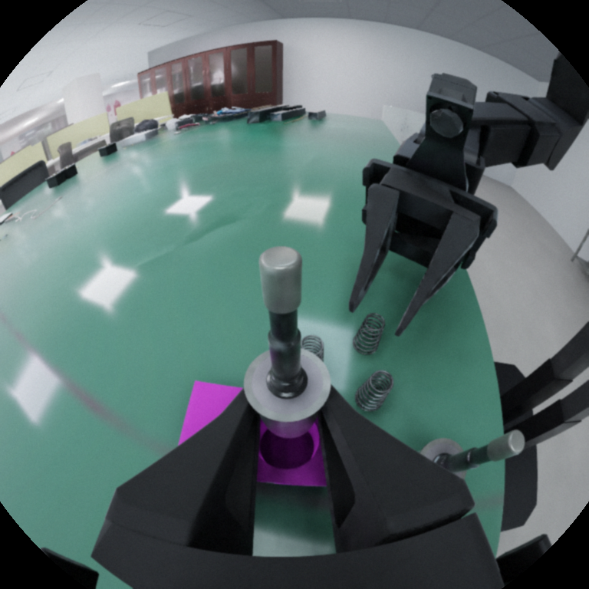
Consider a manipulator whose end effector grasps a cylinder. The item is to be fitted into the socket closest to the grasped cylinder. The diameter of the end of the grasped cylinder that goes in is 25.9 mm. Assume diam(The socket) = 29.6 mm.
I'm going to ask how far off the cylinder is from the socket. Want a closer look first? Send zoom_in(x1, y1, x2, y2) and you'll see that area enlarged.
zoom_in(170, 220, 490, 540)
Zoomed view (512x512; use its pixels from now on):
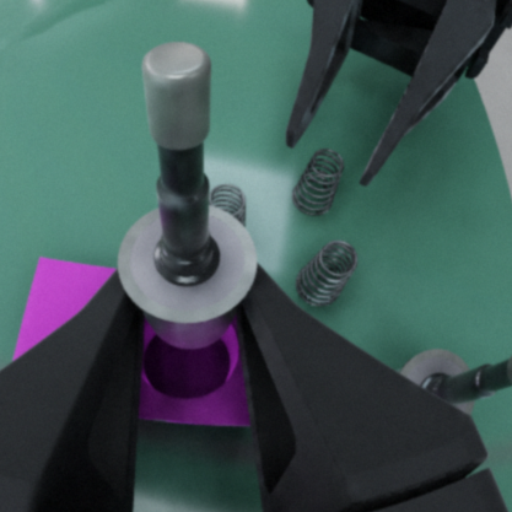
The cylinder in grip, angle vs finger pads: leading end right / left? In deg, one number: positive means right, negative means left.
0
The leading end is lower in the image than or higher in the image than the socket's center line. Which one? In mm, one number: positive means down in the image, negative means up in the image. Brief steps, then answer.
Leading end at (190, 309), socket at (185, 348)
Gap along the axis ≈ 2.0 mm
Pushed straight in, it lands at (190, 311)
Its miss has a component of 36.7 px up in the image
Scale that way ≈ 3.26 px/mm
Offset = 36.7 / 3.26 = 11.3 mm
So: -11.3
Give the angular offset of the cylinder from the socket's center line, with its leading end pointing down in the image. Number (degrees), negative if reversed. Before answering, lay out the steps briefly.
Leading end at (190, 309)
50 mm back along its center line: (184, 212)
If it were straight, that would be at (189, 232)
The difference has a component of 19.6 px up in the image
At about 4.81 px/mm, that's 19.6 / 4.81 = 4.1 mm
Its tail end leans asin(4.1 / 50) = 5° that way, so its leading end points down in the image
So: 5
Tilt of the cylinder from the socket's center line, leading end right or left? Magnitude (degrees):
Right, 1°
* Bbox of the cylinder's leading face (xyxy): [148, 273, 232, 349]
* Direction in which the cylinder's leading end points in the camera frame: [0.01, 0.75, 0.67]
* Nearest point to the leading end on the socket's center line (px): (185, 347)
